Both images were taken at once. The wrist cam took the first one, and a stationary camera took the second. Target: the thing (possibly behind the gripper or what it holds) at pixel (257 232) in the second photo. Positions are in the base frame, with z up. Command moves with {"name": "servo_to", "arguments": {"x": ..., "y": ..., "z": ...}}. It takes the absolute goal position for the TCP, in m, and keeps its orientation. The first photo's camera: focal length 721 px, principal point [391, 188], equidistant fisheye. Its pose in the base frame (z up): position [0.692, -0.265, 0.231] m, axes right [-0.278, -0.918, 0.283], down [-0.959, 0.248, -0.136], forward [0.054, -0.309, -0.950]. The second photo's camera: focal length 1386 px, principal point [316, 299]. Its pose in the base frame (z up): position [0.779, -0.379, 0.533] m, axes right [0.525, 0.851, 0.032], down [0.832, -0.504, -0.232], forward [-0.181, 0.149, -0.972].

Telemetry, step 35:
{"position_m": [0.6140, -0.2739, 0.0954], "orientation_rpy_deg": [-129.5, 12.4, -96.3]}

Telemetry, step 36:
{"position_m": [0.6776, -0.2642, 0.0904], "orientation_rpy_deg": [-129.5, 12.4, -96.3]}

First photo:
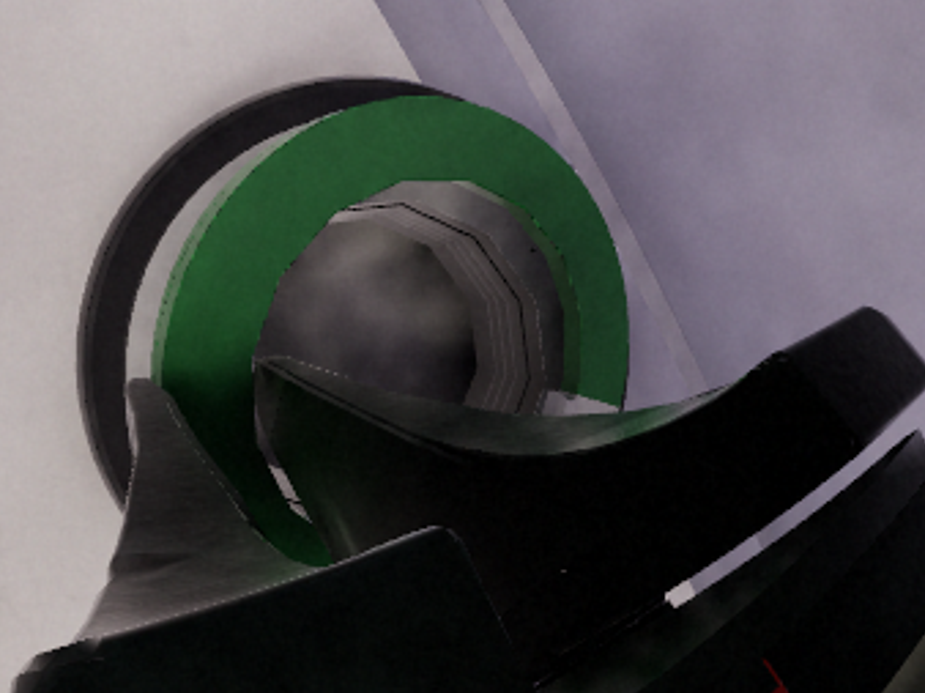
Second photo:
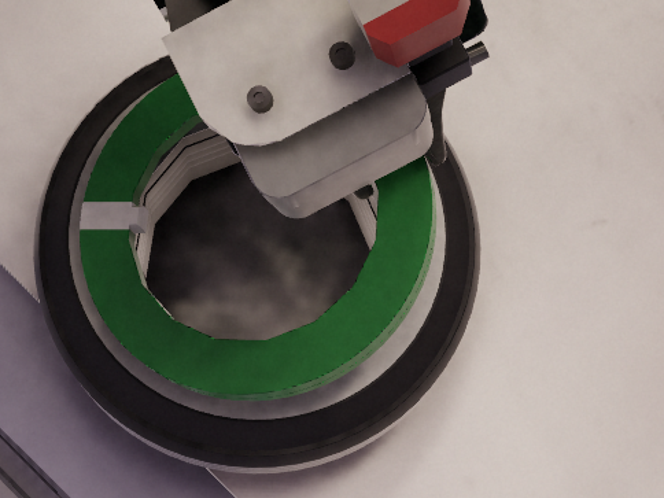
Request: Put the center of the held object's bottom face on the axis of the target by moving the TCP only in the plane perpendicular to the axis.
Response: {"name": "servo_to", "arguments": {"x": 0.6748, "y": -0.2635, "z": 0.0904}}
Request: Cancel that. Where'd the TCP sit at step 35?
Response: [0.6140, -0.2739, 0.0954]
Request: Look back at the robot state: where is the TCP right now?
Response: [0.6776, -0.2642, 0.0904]
